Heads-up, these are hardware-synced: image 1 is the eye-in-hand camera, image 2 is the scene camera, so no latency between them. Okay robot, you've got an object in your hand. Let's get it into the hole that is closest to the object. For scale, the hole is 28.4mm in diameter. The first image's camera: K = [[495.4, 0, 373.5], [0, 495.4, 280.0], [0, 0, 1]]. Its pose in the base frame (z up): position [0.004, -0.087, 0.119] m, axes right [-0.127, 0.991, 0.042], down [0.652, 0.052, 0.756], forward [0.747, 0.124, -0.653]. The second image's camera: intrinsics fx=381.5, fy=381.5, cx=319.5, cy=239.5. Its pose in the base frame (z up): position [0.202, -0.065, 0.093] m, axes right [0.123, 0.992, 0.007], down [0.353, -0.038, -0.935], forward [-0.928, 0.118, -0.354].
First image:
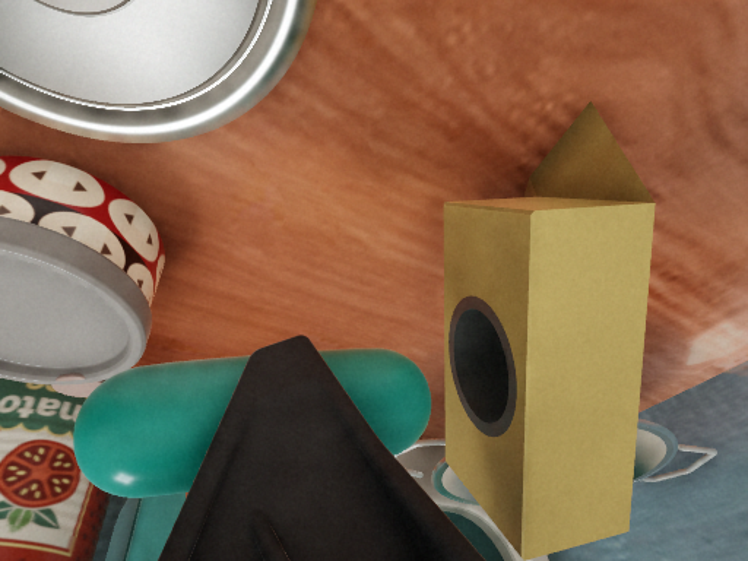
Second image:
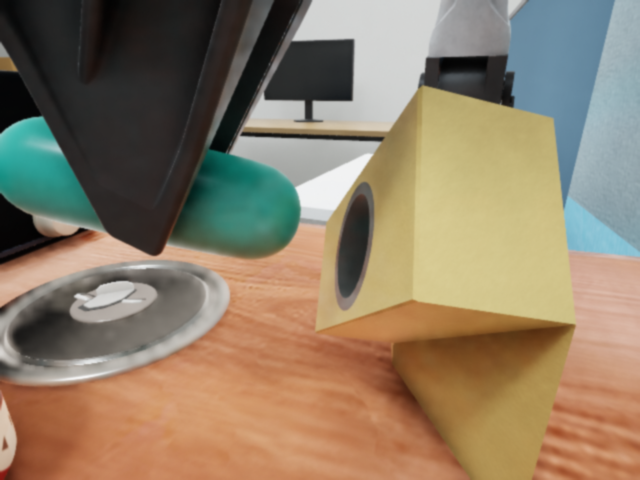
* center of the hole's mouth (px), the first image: [478, 365]
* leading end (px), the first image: [425, 396]
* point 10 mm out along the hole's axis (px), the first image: [441, 370]
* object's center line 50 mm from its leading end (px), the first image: [204, 422]
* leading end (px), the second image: [299, 221]
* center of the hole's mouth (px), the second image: [351, 245]
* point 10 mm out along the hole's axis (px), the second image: [315, 239]
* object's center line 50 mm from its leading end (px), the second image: [100, 178]
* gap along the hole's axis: 15.5 mm
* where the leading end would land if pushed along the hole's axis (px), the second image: [357, 231]
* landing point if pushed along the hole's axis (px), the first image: [483, 386]
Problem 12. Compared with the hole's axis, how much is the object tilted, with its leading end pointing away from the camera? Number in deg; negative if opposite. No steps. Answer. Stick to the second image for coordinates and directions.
-6
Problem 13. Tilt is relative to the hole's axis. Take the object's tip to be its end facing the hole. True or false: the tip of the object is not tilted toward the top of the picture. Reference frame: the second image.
True
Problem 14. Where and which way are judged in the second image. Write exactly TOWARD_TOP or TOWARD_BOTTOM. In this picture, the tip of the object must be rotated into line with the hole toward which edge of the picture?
TOWARD_TOP
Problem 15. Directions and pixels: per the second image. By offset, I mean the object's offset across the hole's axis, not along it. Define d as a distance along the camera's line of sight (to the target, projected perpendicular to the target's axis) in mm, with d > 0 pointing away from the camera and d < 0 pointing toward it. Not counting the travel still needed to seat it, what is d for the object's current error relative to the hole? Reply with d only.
-3.4
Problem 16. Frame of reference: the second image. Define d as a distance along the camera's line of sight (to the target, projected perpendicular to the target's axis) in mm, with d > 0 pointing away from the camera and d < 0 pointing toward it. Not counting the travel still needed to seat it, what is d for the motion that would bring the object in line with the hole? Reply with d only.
3.4
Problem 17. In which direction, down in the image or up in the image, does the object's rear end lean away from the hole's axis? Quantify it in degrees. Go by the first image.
up, 2°
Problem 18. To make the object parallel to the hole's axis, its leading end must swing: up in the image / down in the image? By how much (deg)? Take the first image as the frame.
up, 2°
